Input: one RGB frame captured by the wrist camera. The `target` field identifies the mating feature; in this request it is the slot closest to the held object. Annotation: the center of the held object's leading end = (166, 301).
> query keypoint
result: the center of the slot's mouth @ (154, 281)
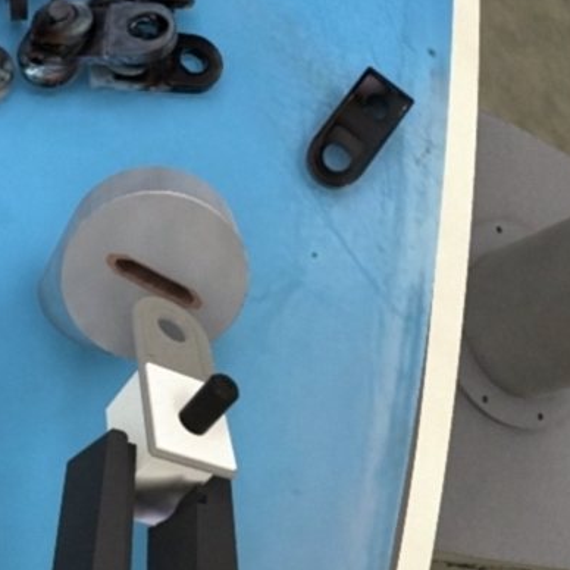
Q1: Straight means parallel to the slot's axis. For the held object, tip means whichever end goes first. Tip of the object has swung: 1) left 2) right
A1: 1
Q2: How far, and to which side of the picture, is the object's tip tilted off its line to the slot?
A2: 2.4° to the left
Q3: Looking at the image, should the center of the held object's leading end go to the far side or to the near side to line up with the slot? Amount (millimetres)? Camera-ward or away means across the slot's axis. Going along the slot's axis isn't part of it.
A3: 0.1 mm to the far side
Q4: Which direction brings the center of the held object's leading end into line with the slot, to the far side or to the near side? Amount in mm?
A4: 0.1 mm to the far side
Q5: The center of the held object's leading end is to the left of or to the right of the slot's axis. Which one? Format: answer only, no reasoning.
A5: Right
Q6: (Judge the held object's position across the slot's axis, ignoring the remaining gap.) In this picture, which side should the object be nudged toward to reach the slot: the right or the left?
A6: It should be nudged toward the left.
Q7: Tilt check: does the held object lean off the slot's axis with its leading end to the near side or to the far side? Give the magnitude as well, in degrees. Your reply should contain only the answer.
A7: 13.7 deg to the near side
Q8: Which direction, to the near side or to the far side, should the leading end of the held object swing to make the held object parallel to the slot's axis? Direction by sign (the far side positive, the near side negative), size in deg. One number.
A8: 13.7
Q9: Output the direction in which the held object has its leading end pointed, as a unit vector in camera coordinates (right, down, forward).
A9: [-0.13, -0.64, 0.76]
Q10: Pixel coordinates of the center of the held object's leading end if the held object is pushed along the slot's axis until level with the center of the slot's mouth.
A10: (164, 280)
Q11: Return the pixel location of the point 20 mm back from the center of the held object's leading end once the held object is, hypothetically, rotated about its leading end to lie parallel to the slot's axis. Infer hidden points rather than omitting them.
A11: (172, 354)
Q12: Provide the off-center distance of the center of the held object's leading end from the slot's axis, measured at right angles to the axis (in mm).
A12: 2.0
